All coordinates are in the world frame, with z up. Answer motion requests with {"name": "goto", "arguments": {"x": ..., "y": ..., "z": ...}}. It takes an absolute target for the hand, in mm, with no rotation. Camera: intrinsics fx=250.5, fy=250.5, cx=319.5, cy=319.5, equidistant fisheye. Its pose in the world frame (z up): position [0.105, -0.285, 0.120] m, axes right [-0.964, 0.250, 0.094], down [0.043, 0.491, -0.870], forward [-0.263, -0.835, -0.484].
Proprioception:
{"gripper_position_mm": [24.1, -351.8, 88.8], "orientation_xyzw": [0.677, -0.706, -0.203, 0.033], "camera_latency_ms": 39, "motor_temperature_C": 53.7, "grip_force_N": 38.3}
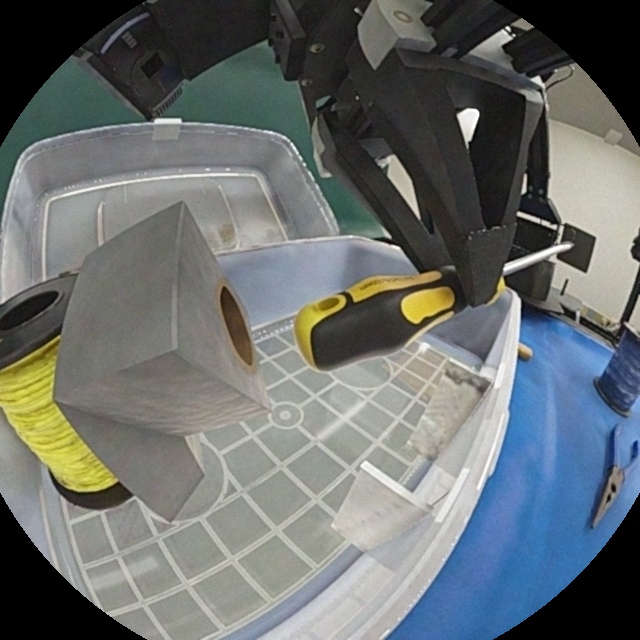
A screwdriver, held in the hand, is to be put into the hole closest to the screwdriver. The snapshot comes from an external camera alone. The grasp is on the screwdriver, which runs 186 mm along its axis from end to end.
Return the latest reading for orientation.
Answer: [0.677, -0.706, -0.203, 0.033]

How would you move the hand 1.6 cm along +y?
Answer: {"name": "goto", "arguments": {"x": 24.1, "y": -335.8, "z": 88.8}}
